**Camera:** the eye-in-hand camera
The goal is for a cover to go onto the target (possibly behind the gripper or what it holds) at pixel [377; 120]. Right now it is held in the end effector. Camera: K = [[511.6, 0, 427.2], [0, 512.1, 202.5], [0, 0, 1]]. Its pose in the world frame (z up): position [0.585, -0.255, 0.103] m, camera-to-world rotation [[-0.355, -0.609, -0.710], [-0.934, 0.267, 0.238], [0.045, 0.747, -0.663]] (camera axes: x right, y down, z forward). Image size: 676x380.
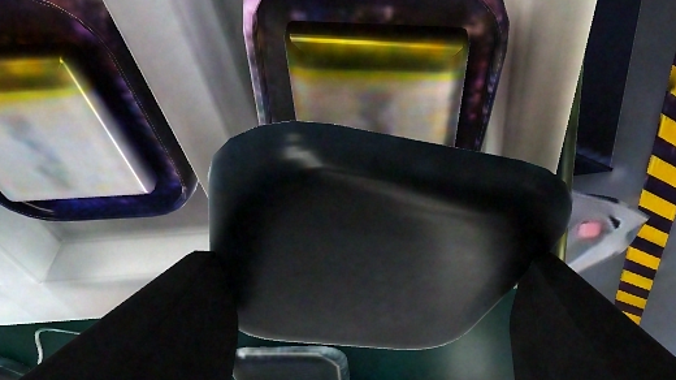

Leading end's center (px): [373, 261]
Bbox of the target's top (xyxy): [280, 34, 472, 184]
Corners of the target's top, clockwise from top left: [280, 34], [472, 42], [450, 184], [303, 182]
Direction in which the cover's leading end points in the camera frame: [-0.04, -0.81, 0.58]
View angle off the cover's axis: 60.9 degrees
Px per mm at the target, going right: 6.2
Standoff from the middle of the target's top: 27.7 mm
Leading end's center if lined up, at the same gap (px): [373, 261]
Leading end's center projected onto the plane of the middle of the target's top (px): [377, 120]
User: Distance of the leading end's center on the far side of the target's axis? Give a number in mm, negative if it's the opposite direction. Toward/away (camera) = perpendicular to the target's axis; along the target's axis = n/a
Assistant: 0.0
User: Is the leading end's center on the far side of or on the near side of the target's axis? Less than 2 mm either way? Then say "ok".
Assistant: ok
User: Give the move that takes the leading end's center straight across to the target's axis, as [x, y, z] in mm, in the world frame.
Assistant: [0.0, 0.0, 0.0]
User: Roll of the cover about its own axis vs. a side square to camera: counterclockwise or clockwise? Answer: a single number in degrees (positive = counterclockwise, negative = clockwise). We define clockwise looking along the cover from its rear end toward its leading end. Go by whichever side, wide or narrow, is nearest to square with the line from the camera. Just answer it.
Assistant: -12.6
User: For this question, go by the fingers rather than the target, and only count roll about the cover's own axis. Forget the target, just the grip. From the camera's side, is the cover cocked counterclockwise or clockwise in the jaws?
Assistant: clockwise
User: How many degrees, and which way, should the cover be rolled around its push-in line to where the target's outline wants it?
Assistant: 13.7° counterclockwise.
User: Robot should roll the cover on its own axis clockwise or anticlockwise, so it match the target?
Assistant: anticlockwise
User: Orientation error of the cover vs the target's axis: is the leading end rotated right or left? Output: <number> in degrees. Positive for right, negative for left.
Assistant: -0.4
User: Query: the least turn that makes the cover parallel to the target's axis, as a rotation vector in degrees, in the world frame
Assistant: [2, 6, 0]
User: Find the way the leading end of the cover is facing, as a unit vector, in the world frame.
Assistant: [0.10, -0.04, -0.99]
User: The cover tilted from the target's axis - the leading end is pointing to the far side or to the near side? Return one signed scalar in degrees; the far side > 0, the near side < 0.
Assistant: -6.1
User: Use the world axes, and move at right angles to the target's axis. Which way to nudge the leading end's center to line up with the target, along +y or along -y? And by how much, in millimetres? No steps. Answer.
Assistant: 0.0 mm
